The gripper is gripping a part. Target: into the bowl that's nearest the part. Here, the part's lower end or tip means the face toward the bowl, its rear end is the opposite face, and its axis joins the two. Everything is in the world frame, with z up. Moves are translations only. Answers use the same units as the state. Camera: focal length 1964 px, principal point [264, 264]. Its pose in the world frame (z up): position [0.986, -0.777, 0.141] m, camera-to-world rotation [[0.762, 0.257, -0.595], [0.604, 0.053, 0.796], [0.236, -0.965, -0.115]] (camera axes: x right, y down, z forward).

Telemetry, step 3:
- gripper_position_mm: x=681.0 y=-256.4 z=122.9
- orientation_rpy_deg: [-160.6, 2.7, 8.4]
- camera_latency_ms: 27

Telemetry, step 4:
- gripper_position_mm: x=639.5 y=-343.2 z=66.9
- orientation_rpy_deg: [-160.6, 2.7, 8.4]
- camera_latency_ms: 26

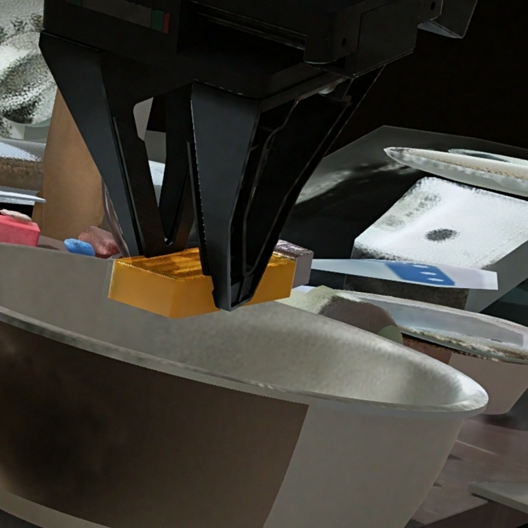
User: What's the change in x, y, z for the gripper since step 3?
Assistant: x=-41.5 y=-86.8 z=-56.0

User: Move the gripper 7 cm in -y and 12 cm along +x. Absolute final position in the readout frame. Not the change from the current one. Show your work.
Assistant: Now at x=639.5 y=-343.2 z=66.9
Move by x=120.0 y=-70.0 z=0.0
x: 639.5 + 120.0 = 759.5
y: -343.2 - 70.0 = -413.2
z: 66.9 + 0.0 = 66.9
Final answer: x=759.5 y=-413.2 z=66.9
